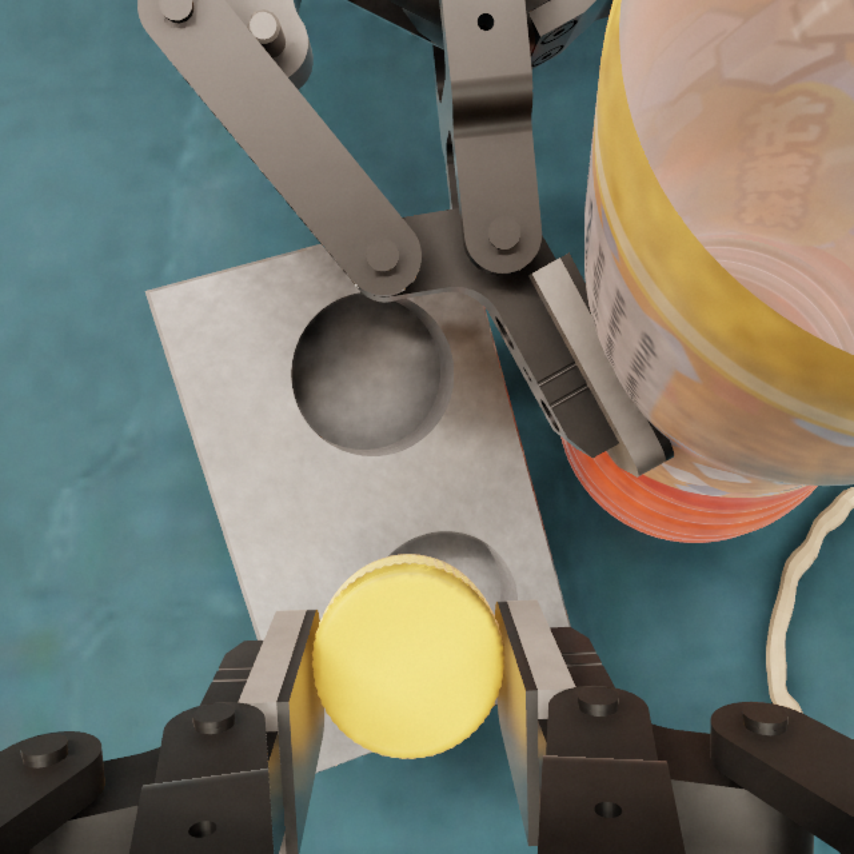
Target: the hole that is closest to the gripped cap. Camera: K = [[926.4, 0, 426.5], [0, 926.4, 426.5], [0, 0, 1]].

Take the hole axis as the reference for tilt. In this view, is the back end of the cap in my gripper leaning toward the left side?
Yes

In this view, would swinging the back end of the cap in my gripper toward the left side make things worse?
Yes

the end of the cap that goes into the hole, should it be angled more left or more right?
left

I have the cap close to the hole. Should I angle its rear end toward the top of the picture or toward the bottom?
Bottom

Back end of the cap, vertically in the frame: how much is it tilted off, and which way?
10°, up

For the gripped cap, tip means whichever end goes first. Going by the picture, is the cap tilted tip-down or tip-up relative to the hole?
tip-down

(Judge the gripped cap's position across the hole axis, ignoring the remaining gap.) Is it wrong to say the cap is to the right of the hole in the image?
Yes

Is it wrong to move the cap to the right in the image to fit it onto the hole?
No

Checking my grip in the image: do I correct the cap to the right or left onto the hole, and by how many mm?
Right, 13 mm

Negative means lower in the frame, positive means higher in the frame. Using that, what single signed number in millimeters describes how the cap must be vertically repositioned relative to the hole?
-4 mm
